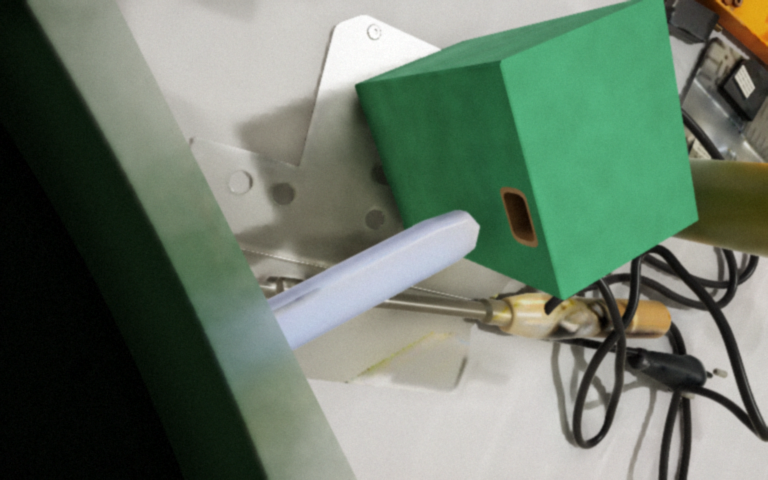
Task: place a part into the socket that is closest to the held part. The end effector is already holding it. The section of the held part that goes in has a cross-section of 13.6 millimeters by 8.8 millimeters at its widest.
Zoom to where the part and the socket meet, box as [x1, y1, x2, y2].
[270, 50, 590, 370]
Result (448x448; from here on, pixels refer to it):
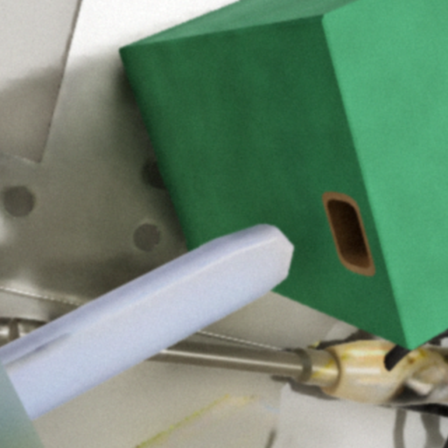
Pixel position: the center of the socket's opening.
[348, 233]
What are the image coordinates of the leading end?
[285, 240]
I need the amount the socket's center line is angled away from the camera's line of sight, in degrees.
60°
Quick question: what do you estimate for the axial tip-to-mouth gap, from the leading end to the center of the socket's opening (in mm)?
8.4 mm
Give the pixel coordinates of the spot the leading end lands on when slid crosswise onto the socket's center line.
[313, 252]
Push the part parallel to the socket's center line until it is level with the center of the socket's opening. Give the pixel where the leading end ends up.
[319, 223]
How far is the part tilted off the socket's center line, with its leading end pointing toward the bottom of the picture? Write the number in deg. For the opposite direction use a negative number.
-1
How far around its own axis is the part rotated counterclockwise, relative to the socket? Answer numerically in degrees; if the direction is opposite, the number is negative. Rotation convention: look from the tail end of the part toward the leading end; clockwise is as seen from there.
1
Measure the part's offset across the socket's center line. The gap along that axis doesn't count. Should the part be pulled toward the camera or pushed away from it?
pulled
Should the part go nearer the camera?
Yes
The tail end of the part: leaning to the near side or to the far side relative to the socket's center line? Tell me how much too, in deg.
0°
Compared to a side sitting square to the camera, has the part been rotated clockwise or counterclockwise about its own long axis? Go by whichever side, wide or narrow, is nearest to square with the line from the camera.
clockwise
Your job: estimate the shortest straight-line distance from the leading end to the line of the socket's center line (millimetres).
9.4 mm
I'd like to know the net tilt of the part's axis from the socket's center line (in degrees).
1°
